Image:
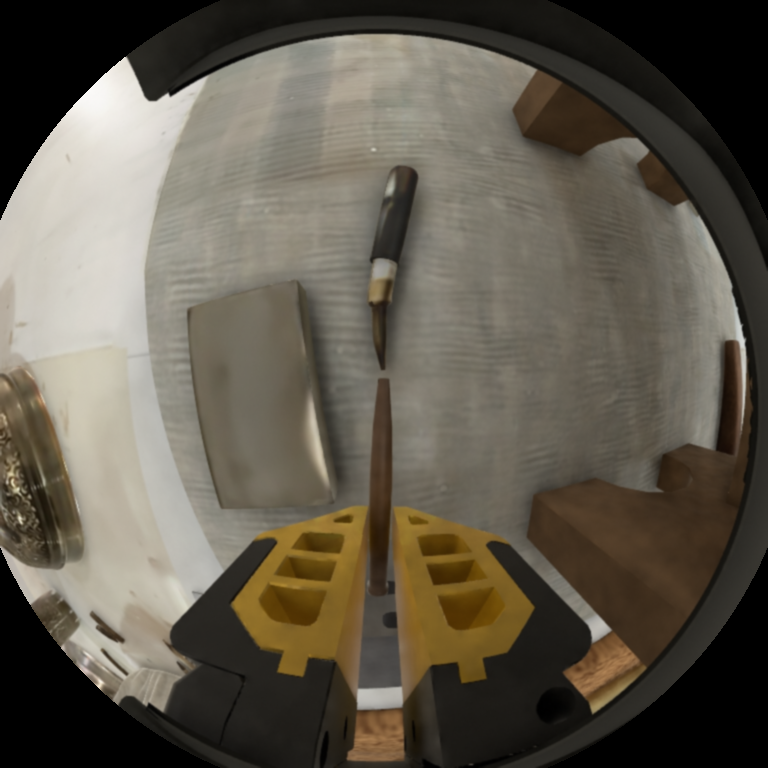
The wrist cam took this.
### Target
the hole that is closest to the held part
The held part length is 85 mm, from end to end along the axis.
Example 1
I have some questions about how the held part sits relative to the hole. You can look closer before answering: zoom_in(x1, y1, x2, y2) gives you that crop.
zoom_in(290, 500, 450, 660)
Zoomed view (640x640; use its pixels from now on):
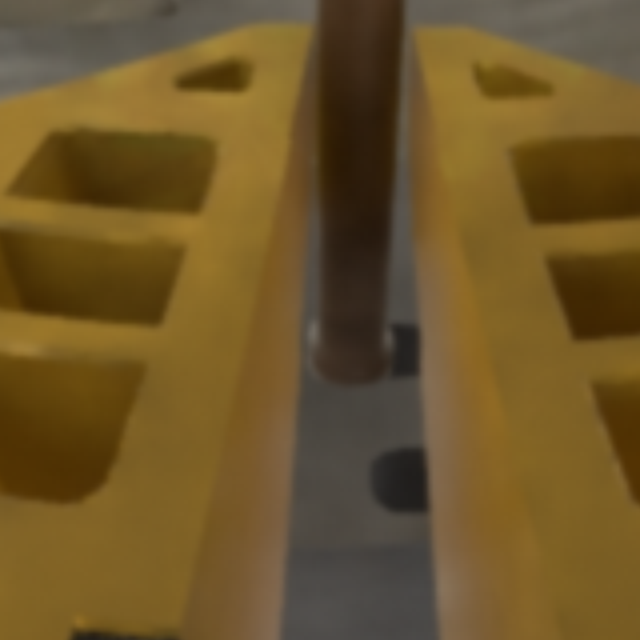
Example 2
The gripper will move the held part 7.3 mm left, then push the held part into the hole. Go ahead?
Not yet. That move goes the wrong way. Tilt the held part's tail end 10° to the far side, pivoting on its leading end. Shift the held part 7.3 mm right. Then slide it straight in.
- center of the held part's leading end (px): (350, 359)
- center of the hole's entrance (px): (417, 479)
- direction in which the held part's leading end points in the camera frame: [-0.03, 0.97, 0.24]
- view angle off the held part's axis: 35°
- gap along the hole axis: 20.4 mm
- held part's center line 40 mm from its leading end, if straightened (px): (356, 27)
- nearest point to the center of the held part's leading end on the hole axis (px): (425, 359)
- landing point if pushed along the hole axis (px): (348, 479)
